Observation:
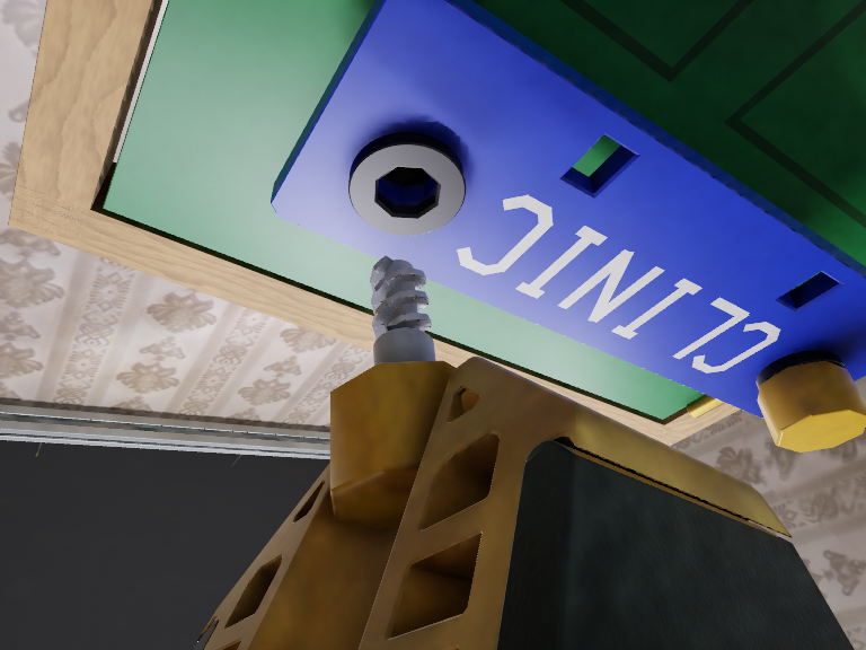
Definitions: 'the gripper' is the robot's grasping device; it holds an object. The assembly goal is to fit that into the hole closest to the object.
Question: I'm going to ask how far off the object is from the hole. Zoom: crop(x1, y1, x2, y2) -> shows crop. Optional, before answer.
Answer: crop(170, 80, 540, 450)
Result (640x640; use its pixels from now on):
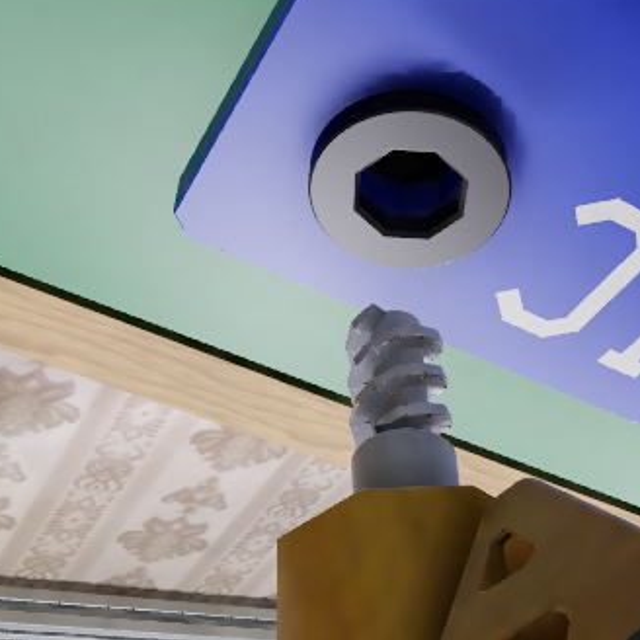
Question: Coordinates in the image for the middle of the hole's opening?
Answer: (410, 195)
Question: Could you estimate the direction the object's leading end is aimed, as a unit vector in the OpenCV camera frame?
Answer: [-0.09, -0.80, 0.59]
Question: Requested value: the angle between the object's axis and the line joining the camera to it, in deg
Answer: 48.4
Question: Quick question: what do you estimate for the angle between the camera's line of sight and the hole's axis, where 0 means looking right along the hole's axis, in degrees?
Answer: 39.5
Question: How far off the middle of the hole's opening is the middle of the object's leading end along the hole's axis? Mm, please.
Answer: 19.6 mm
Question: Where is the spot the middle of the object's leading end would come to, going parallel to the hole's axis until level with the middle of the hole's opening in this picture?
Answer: (393, 207)
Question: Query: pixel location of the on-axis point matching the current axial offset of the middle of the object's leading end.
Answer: (412, 315)
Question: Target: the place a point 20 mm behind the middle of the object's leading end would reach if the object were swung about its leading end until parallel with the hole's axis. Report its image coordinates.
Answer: (393, 477)
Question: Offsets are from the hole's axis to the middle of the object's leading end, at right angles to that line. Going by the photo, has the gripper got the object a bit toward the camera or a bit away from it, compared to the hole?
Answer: A bit away from the camera, 1.9 mm.
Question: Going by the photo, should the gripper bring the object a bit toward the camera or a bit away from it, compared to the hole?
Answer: A bit toward the camera, 1.9 mm.
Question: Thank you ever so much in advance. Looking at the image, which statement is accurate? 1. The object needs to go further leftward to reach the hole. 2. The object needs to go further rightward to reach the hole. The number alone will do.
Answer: 2
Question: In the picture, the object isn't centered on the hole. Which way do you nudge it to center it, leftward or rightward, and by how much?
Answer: Rightward, 2.1 mm
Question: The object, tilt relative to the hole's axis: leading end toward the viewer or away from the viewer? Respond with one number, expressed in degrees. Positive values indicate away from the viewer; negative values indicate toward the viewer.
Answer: -2.0
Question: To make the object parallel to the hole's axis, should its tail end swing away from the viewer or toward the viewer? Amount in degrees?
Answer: 2.0° toward
